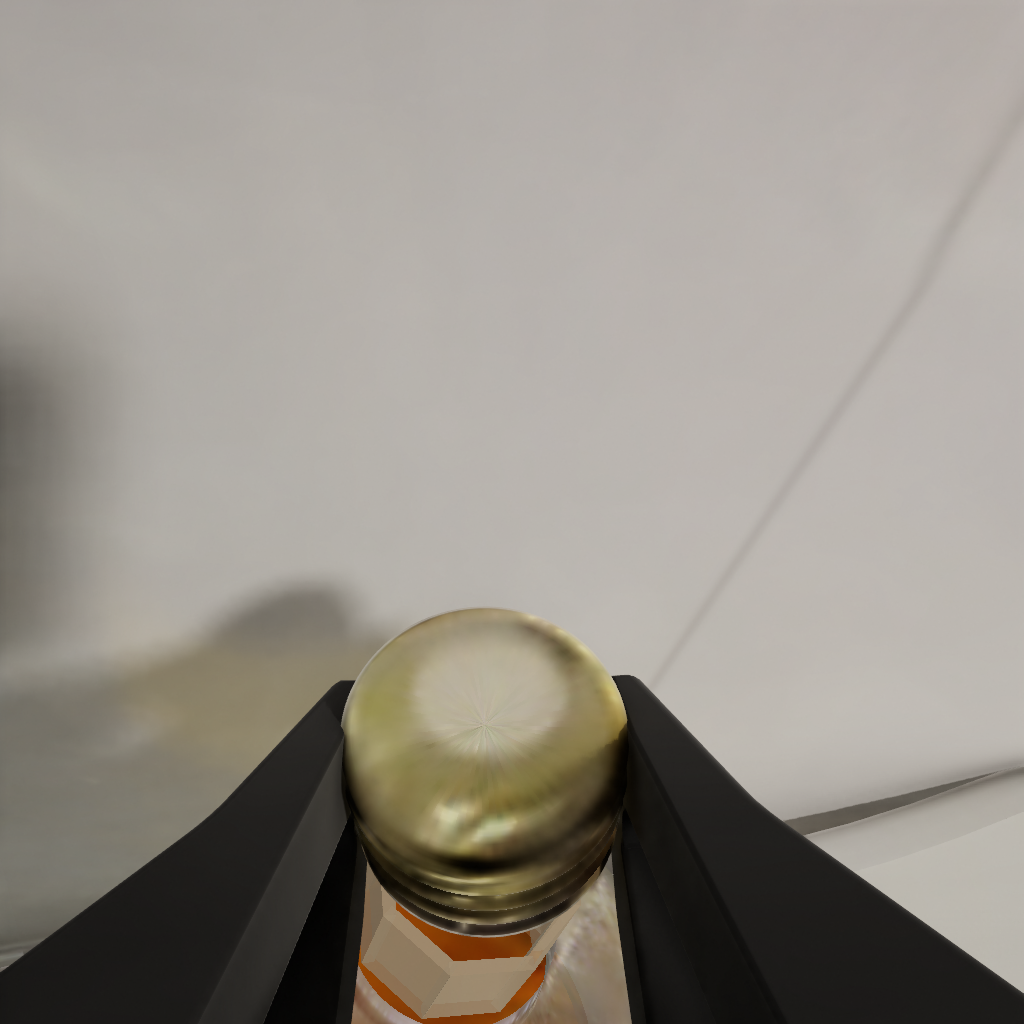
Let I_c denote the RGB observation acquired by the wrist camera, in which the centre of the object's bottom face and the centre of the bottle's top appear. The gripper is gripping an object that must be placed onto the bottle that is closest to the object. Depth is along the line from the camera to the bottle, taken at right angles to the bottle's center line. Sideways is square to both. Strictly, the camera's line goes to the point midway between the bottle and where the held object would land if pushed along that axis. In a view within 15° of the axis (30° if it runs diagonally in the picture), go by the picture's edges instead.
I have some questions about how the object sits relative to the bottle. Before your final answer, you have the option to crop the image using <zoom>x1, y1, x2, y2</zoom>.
<zoom>260, 584, 700, 1024</zoom>
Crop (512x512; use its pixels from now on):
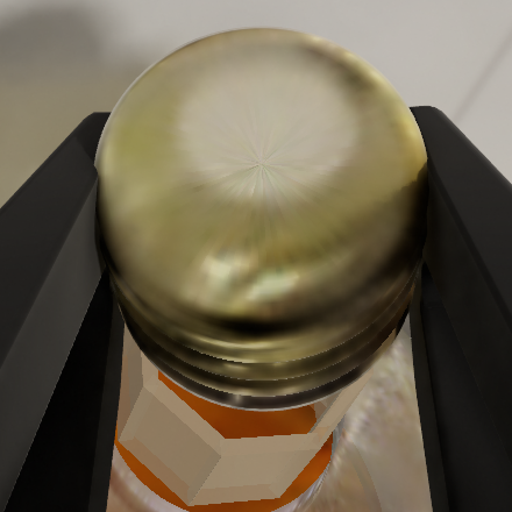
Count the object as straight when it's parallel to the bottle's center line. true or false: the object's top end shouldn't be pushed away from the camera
false
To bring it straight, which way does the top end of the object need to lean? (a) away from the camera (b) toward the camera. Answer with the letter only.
a
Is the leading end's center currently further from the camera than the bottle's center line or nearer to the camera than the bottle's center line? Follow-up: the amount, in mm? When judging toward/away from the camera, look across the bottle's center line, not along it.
further, 5 mm
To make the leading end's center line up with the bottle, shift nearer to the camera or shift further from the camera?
nearer
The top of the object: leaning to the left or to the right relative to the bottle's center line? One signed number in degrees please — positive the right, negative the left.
-9.2
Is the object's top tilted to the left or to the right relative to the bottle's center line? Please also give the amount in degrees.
left, 9.2 degrees
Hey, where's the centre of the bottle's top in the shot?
(256, 331)
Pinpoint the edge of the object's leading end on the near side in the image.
(190, 393)
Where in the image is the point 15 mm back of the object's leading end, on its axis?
(267, 186)
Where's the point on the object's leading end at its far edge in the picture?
(330, 128)
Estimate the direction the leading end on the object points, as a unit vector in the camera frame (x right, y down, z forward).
[-0.03, 0.59, 0.80]
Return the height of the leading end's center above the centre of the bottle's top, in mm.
4 mm
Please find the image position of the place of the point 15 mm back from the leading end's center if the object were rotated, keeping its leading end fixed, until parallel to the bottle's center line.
(308, 172)
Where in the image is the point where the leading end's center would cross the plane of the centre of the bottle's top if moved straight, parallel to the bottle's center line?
(254, 272)
